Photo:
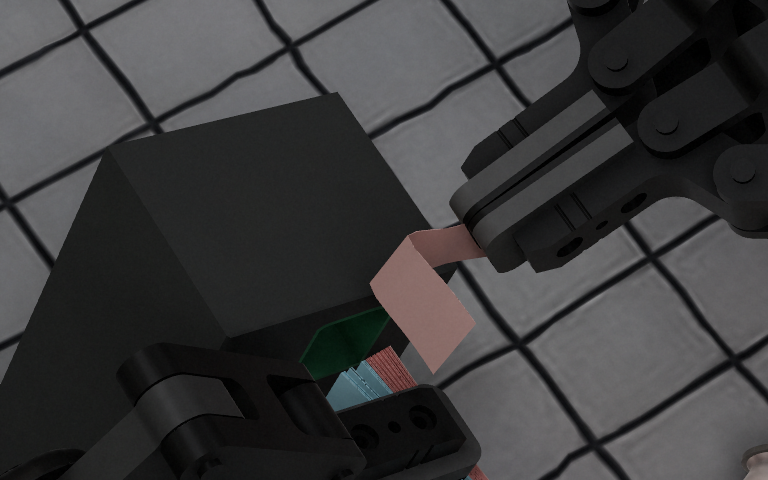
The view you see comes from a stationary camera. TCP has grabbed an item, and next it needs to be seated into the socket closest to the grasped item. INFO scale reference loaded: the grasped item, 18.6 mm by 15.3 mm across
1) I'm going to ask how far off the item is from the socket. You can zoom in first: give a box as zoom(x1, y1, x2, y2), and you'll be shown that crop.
zoom(210, 240, 440, 470)
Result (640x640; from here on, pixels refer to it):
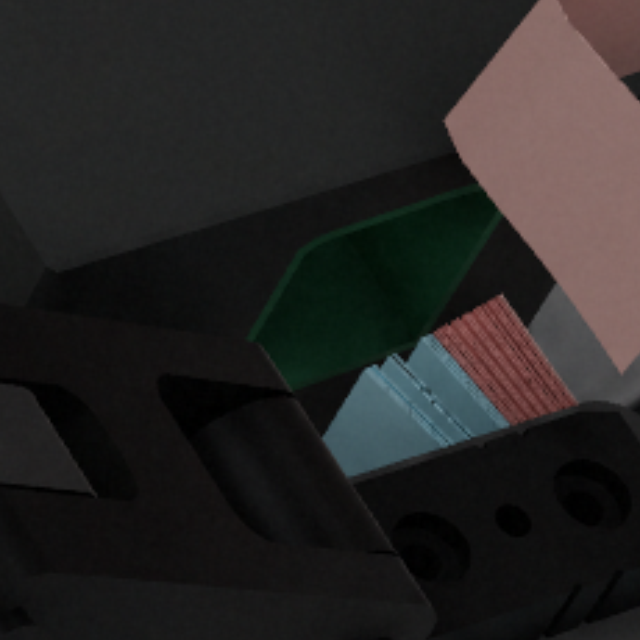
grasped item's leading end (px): (392, 389)
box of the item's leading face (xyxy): [289, 287, 495, 490]
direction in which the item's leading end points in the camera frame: [-0.66, -0.70, 0.27]
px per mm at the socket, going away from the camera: 4.4
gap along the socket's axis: 10.3 mm
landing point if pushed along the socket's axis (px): (327, 290)
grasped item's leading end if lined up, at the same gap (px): (427, 395)
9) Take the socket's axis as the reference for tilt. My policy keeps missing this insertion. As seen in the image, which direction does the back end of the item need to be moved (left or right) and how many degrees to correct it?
Left, 8.9 degrees
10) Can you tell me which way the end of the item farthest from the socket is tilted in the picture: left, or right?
Right
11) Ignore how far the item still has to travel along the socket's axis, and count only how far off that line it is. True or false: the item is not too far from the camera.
True
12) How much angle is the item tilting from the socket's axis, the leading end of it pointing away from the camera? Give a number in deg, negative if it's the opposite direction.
-6.7
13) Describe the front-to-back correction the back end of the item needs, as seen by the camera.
Leaning toward the camera
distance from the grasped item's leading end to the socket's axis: 6.0 mm
